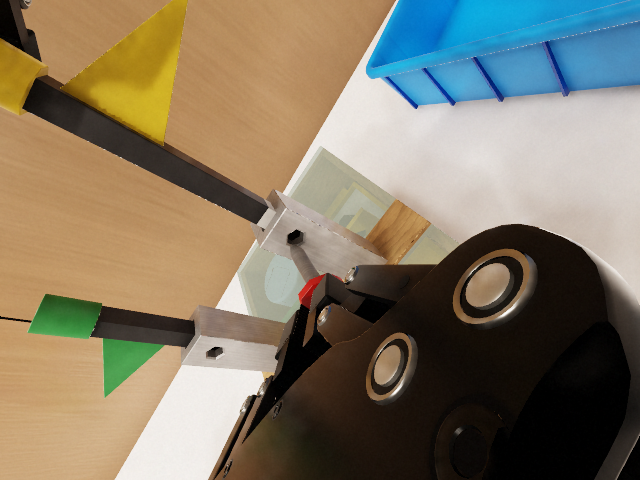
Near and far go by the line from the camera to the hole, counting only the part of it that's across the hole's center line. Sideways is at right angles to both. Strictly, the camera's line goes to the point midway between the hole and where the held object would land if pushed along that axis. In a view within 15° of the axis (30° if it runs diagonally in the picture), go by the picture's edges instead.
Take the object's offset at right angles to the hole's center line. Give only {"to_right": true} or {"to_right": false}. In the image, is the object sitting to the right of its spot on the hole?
{"to_right": false}
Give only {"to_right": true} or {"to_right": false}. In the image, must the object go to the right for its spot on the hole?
{"to_right": true}
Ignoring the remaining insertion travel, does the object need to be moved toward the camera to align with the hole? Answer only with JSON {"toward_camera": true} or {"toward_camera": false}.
{"toward_camera": true}
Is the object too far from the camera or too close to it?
Too far from the camera, by 1.6 mm.
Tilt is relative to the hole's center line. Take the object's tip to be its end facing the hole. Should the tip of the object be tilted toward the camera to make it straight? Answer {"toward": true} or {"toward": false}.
{"toward": false}
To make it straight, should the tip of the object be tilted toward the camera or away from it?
The tip should be tilted 4° away from the camera.
